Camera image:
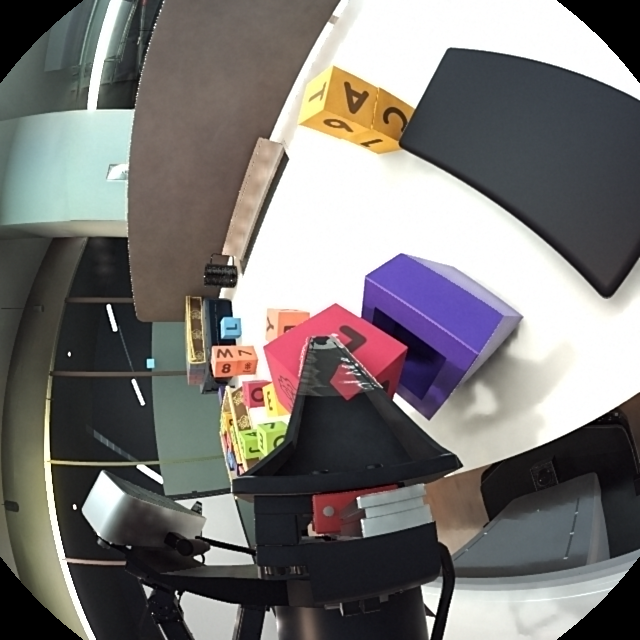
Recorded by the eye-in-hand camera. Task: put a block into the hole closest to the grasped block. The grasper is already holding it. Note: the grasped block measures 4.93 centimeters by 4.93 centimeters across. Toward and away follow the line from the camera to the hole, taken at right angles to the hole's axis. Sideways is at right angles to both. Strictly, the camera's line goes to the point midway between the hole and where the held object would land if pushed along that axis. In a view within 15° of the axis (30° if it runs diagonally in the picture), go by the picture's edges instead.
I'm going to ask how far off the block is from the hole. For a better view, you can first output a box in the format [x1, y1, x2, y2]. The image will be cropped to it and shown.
[300, 230, 500, 430]
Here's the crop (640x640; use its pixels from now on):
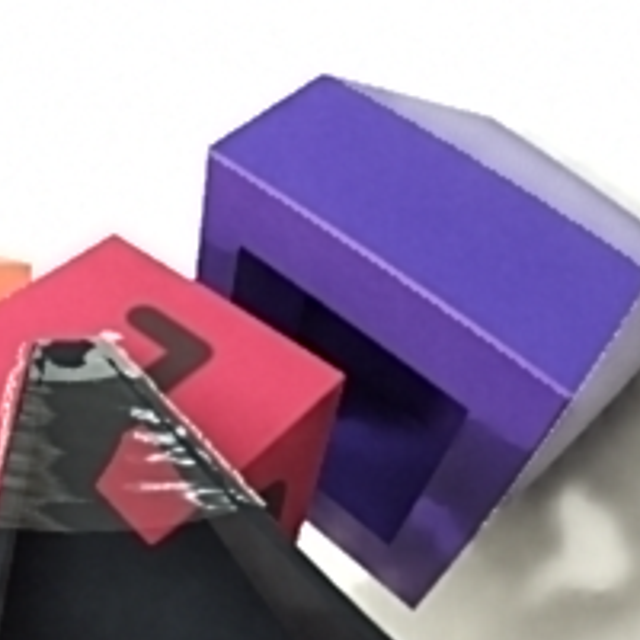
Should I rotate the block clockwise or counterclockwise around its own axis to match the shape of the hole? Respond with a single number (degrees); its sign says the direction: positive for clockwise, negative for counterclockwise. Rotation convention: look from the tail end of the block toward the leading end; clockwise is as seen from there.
6
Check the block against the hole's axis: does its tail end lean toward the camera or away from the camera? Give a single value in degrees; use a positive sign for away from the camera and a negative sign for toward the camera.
-5
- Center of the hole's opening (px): [322, 407]
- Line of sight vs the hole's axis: 57 degrees
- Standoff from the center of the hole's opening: 17.2 mm
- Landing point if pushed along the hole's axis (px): [271, 346]
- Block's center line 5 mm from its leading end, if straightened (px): [191, 415]
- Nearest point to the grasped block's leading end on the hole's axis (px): [263, 462]
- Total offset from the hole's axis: 15.0 mm
